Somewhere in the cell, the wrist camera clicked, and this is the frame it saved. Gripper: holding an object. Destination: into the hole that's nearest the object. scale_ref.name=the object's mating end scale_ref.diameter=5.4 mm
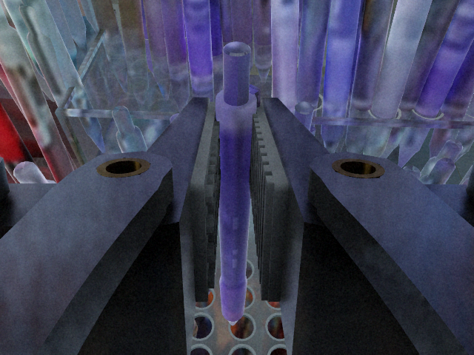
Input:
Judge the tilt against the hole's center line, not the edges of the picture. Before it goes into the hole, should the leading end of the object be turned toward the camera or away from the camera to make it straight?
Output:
away

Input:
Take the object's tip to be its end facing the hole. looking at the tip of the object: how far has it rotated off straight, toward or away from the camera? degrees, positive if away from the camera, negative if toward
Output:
-5°

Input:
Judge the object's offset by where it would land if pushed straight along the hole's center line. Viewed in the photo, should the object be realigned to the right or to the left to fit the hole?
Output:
Right

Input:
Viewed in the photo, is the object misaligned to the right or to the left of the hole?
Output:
Left

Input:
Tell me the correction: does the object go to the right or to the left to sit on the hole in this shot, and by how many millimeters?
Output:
To the right, 4.7 millimeters
